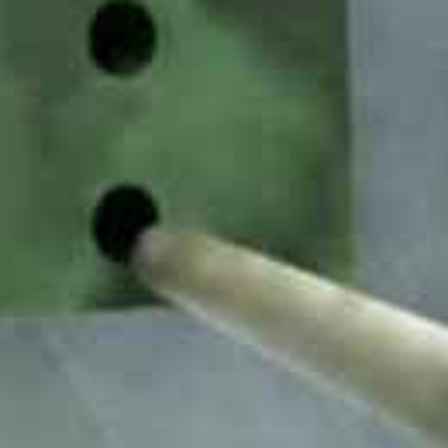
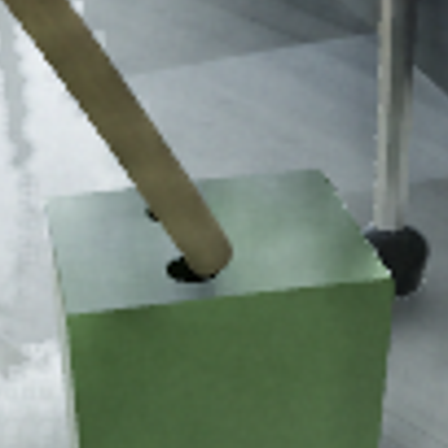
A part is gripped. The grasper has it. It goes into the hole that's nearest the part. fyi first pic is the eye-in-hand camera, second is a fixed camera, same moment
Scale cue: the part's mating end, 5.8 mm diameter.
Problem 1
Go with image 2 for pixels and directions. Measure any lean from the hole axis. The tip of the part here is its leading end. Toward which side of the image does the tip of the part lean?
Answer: Right

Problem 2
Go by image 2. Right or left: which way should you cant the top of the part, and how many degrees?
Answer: Right, 26 degrees

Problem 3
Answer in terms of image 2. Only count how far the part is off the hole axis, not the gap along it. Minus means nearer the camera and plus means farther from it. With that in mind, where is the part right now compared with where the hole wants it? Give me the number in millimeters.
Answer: -2.2 mm

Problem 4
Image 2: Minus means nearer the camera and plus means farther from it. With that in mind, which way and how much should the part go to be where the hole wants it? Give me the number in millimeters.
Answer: +2.2 mm

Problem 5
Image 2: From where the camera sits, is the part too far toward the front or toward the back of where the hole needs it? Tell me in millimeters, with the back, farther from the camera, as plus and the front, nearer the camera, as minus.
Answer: -2.2 mm

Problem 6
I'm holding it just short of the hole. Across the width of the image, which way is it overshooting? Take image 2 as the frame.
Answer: To the right.

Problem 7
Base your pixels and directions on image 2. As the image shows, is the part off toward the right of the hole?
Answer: Yes

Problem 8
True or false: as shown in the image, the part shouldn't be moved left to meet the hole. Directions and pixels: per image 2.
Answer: False

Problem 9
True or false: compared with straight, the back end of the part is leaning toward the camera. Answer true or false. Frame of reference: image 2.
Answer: true
